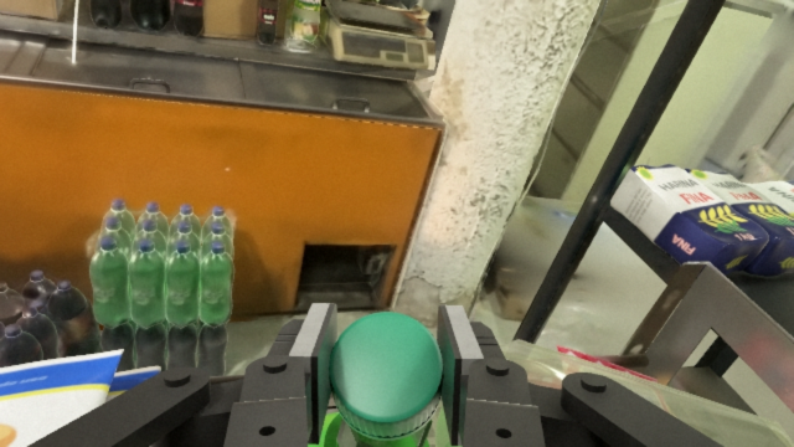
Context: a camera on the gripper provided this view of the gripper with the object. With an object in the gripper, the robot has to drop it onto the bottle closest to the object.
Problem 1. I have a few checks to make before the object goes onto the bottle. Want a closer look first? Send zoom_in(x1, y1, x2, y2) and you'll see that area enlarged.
zoom_in(280, 247, 480, 447)
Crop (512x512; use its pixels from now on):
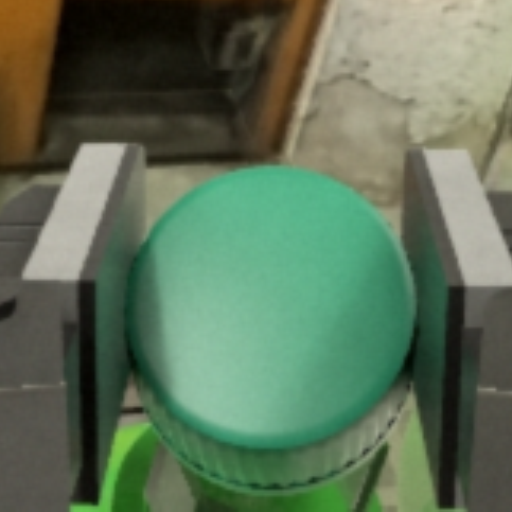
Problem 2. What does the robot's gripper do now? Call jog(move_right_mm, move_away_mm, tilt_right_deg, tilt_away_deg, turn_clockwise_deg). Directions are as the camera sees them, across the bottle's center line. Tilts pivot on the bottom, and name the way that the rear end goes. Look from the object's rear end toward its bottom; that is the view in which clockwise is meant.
jog(3.6, -4.4, 7, 25, 0)
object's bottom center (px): [274, 347]
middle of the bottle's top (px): [278, 435]
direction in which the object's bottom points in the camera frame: [0.01, 0.57, 0.82]
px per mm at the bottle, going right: 9.0
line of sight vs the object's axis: 18.0°
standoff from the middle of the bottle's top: 8.1 mm
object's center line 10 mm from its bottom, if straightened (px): [294, 287]
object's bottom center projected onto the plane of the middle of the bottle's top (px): [259, 394]
